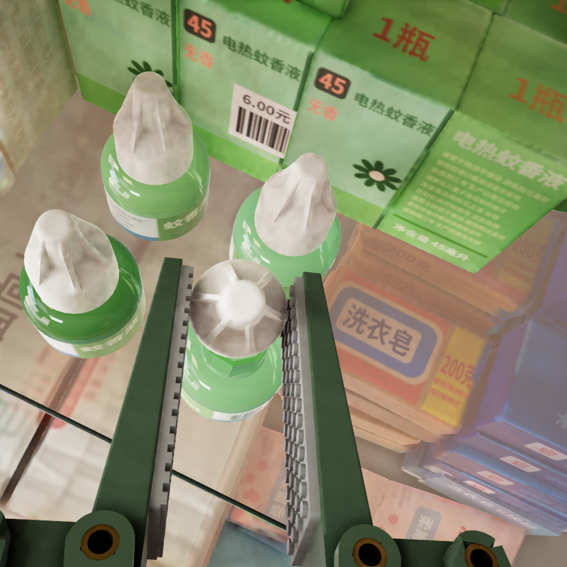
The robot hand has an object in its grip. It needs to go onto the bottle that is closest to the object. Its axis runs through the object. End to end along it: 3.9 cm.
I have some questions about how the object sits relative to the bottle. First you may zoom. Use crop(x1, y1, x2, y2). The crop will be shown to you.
crop(130, 180, 350, 400)
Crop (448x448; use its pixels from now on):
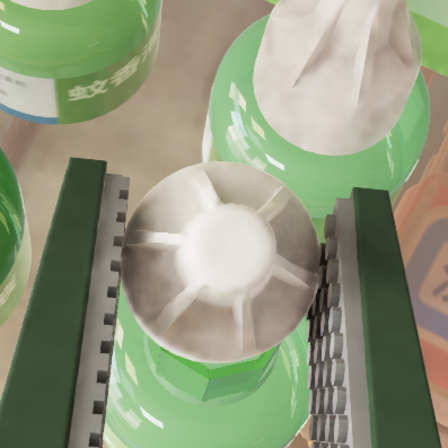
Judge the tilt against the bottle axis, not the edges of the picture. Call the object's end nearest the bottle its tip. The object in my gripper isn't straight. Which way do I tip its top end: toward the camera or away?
Away from the camera.
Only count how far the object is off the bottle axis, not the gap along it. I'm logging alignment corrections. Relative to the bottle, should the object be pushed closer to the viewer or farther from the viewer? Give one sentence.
It should be pushed closer to the viewer.
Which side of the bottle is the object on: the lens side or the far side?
the far side
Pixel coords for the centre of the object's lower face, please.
(216, 267)
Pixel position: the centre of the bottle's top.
(221, 308)
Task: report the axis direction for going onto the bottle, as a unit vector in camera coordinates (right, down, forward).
[-0.14, 0.34, 0.93]
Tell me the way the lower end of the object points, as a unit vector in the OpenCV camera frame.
[-0.12, 0.10, 0.99]
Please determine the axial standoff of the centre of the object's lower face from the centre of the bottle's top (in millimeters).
10.3 mm
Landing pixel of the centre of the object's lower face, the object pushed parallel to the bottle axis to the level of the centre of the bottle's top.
(211, 288)
